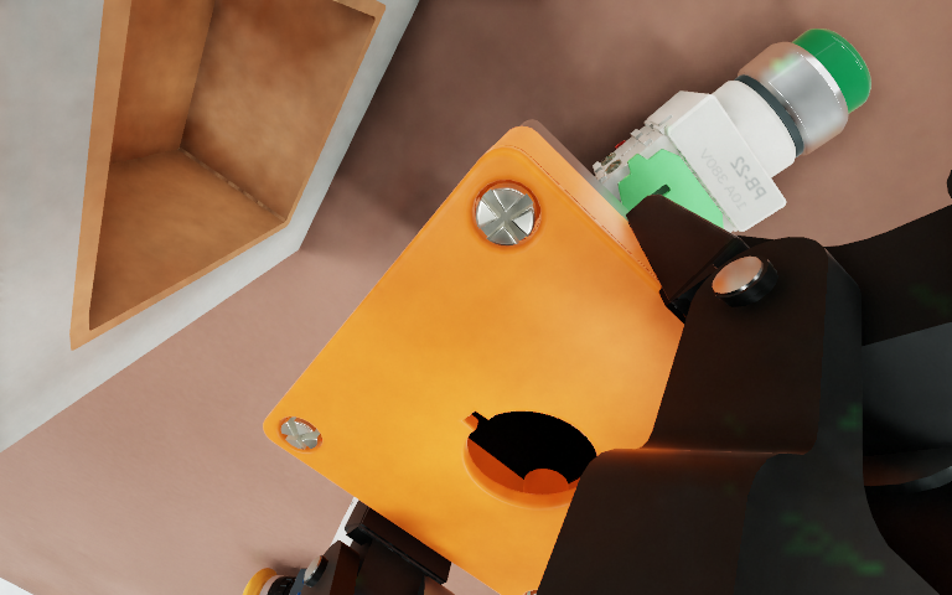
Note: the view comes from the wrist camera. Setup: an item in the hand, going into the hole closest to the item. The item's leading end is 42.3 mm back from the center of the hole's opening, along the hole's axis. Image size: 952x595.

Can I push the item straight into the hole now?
Not yet. Swing the item's back end 5° toward the top of the picture, pivoting on its leading end. Shift the item 4 mm toward the bottom of the picture and 9 mm away from the viewer. Then slide it straight in.

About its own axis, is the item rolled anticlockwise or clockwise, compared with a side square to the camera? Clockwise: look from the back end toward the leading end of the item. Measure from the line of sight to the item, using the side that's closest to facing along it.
anticlockwise

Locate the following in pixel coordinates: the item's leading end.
(412, 246)

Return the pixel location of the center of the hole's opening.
(250, 153)

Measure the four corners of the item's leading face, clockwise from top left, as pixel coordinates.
(495, 139), (528, 110), (384, 282), (256, 429)

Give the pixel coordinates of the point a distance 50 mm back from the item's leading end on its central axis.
(570, 379)

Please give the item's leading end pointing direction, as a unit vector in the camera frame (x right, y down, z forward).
[-0.75, -0.63, -0.19]

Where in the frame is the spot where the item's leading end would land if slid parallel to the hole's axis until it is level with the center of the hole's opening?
(243, 125)

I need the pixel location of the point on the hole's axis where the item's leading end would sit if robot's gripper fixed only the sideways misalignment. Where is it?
(403, 261)

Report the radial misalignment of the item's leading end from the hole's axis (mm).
10 mm
